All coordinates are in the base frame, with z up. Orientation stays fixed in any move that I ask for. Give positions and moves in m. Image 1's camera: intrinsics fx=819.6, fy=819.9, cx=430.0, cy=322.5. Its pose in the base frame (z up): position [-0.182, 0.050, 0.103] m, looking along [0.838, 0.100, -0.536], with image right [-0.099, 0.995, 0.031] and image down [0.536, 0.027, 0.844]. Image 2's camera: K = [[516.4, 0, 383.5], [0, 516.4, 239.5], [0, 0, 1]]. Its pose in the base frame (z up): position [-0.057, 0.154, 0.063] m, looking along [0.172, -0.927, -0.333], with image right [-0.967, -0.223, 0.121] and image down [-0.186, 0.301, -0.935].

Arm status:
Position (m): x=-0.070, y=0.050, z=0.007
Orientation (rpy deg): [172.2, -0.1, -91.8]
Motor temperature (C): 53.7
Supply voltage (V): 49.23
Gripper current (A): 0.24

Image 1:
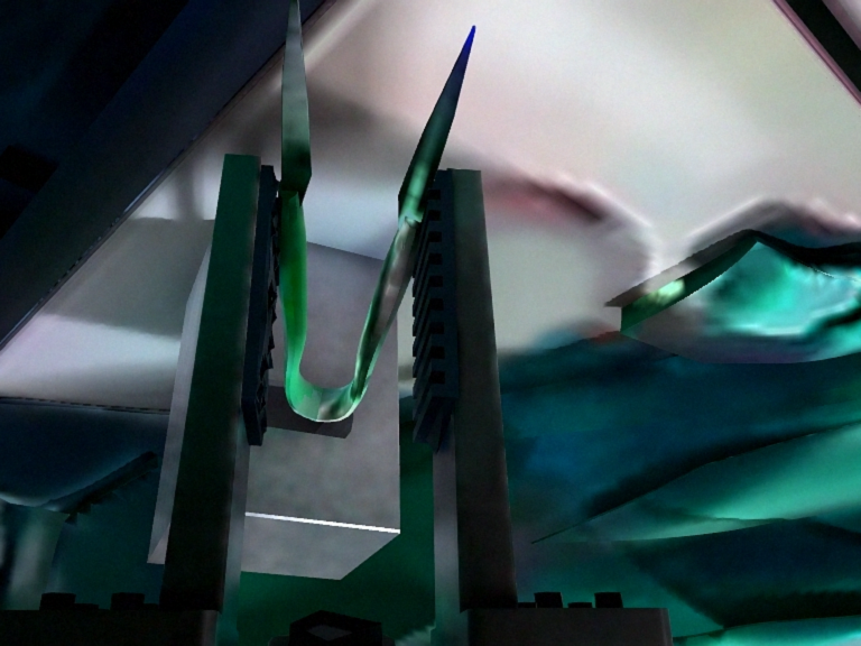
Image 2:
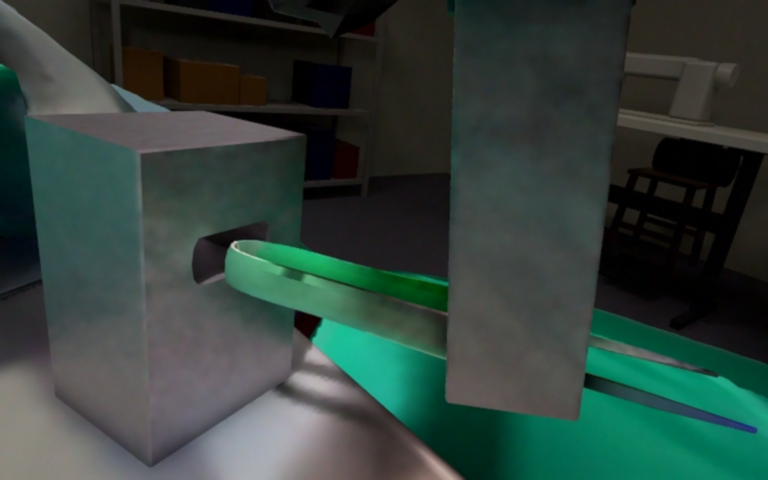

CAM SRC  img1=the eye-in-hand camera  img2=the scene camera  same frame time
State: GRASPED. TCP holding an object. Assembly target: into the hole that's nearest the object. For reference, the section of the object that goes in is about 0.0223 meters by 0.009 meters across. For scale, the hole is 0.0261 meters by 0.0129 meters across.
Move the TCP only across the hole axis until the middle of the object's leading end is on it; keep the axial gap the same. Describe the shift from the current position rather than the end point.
x=-0.001, y=-0.003, z=0.000
